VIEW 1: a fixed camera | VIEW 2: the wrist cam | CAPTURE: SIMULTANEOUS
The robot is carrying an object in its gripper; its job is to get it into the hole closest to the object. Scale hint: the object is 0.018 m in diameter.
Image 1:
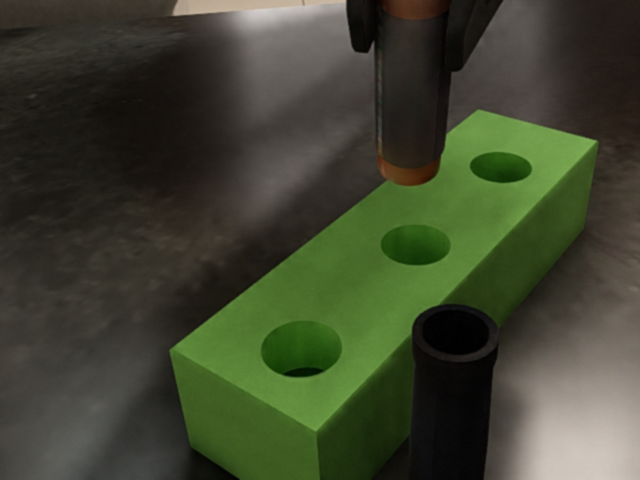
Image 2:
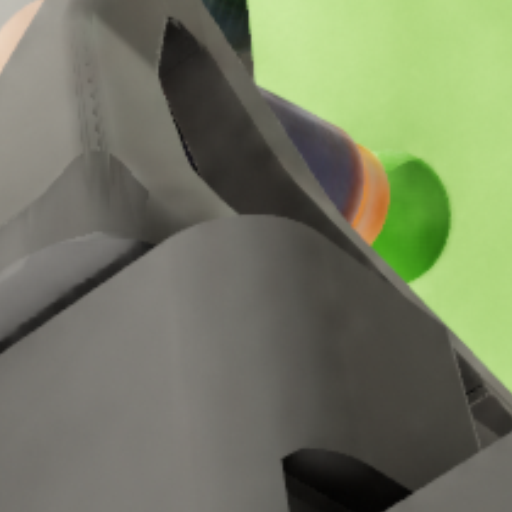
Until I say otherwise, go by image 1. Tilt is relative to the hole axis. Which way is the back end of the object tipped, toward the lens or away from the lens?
Toward the lens
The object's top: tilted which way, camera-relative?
Toward the camera.
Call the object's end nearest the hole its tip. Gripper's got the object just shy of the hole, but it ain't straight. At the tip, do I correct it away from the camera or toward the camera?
Toward
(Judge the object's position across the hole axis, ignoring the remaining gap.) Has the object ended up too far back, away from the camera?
Yes
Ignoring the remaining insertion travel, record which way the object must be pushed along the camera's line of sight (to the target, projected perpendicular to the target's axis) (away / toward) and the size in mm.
Toward, 1.1 mm
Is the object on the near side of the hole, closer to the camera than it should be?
No
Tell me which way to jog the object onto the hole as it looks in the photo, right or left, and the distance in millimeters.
Right, 2.3 millimeters
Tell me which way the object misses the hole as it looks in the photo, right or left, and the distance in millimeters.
Left, 2.3 millimeters
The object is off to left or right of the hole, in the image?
Left
